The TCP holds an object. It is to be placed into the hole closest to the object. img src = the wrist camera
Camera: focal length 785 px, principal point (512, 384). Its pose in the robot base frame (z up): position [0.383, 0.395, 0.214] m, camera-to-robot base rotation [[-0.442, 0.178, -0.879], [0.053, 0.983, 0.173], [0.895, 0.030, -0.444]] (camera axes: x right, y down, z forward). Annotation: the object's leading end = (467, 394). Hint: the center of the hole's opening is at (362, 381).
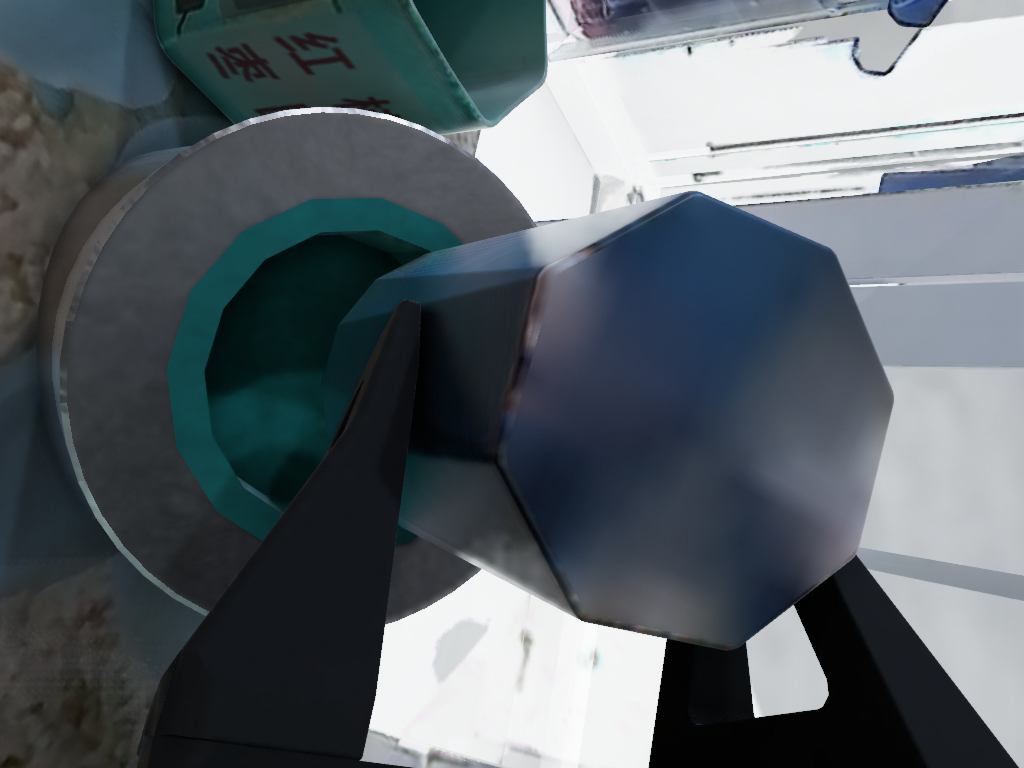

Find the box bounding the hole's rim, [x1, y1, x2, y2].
[206, 230, 490, 526]
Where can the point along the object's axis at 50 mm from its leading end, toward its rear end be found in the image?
(534, 402)
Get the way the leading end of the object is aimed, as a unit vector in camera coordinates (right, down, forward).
[-0.34, -0.02, 0.94]
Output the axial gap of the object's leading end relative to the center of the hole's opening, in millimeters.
11.4 mm
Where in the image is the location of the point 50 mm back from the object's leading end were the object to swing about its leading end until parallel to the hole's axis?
(577, 424)
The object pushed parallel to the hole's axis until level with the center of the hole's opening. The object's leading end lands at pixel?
(448, 389)
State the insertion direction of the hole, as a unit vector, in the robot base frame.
[-0.53, 0.00, -0.85]
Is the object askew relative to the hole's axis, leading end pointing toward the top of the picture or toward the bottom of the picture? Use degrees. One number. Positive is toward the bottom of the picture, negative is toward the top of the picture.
2
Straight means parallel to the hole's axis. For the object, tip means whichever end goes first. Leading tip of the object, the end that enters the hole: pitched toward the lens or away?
Away
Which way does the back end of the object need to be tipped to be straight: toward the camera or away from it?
The back end needs to be tipped away from the camera.
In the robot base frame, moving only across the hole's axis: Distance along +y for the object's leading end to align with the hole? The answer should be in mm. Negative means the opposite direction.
-5.7
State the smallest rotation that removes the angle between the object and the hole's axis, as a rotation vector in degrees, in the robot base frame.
[-6, -12, 4]
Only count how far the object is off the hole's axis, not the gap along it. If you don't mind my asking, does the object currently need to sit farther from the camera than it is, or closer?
closer
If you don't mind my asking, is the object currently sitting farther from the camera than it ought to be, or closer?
farther
